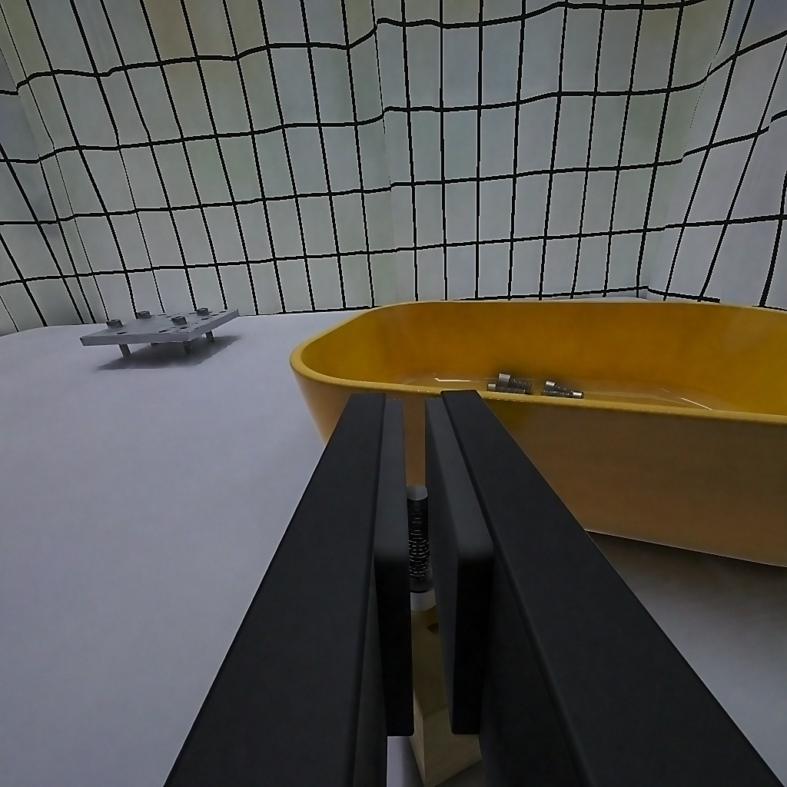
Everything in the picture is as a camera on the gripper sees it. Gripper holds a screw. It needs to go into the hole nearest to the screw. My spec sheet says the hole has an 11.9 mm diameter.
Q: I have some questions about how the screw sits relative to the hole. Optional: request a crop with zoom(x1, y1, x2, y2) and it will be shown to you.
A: zoom(310, 440, 570, 700)
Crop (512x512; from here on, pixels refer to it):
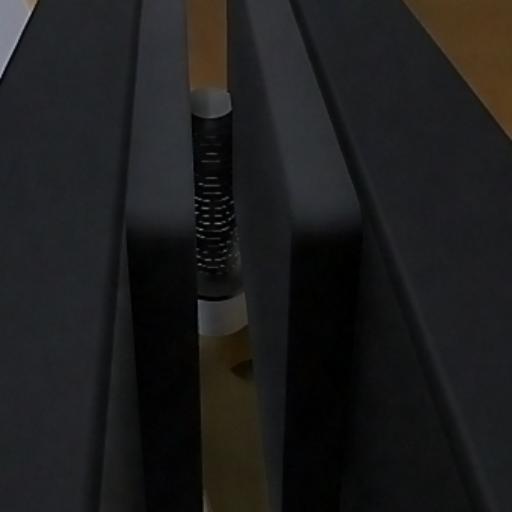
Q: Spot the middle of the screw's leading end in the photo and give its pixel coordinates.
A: (212, 296)
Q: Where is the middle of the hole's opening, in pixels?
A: (262, 331)
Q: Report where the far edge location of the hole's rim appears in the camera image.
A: (260, 283)
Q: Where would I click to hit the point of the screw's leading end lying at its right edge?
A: (258, 299)
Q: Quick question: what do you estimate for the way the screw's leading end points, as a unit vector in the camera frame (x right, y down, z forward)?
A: [0.04, 0.93, 0.36]
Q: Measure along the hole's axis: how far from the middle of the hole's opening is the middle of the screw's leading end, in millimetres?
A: 9 mm
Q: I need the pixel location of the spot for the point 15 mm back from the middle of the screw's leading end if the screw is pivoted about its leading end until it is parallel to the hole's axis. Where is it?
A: (208, 199)
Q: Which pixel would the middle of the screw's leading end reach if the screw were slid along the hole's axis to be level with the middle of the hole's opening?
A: (214, 349)
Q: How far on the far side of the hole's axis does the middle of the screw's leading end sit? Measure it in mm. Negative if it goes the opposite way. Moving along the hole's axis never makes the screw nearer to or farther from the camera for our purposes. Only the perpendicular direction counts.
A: -2
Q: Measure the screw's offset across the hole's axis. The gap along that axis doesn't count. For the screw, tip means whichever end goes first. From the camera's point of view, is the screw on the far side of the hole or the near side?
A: The near side
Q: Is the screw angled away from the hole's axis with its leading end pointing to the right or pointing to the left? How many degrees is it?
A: 0.7 deg left
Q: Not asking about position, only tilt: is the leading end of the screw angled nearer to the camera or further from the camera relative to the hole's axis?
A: nearer
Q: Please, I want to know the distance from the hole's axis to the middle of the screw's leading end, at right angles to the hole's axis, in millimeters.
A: 6
